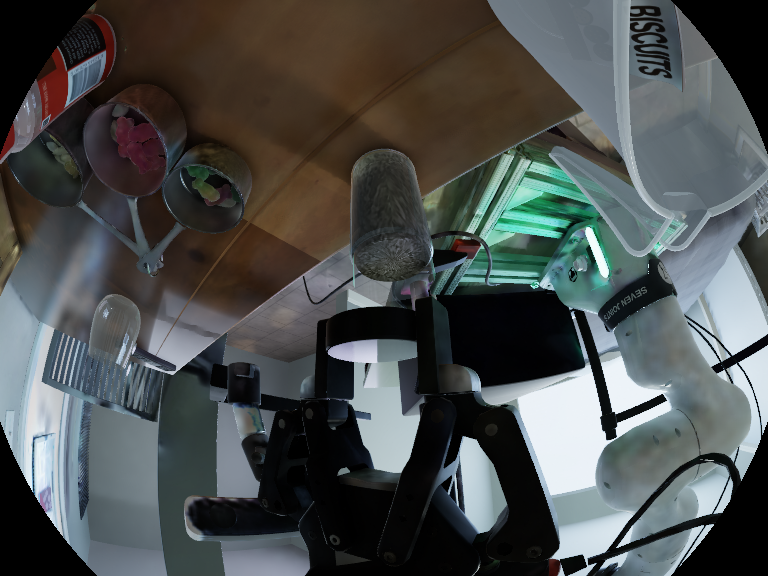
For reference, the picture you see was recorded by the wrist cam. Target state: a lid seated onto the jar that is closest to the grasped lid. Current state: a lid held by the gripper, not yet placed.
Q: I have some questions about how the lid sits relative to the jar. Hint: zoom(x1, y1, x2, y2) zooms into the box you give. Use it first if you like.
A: zoom(260, 210, 440, 390)
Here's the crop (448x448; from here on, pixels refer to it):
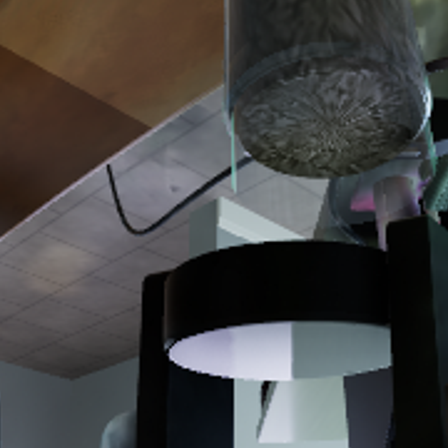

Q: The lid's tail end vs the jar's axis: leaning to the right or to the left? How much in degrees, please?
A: 2° left

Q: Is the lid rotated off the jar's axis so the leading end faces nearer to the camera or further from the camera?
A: Nearer
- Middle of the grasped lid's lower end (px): [292, 287]
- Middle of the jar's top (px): [330, 129]
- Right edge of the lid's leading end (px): [418, 280]
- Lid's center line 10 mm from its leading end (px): [294, 342]
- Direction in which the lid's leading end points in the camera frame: [-0.04, -0.89, 0.45]
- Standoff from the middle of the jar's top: 34.9 mm
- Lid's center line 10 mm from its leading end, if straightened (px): [295, 340]
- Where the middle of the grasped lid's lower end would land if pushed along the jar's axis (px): [283, 129]
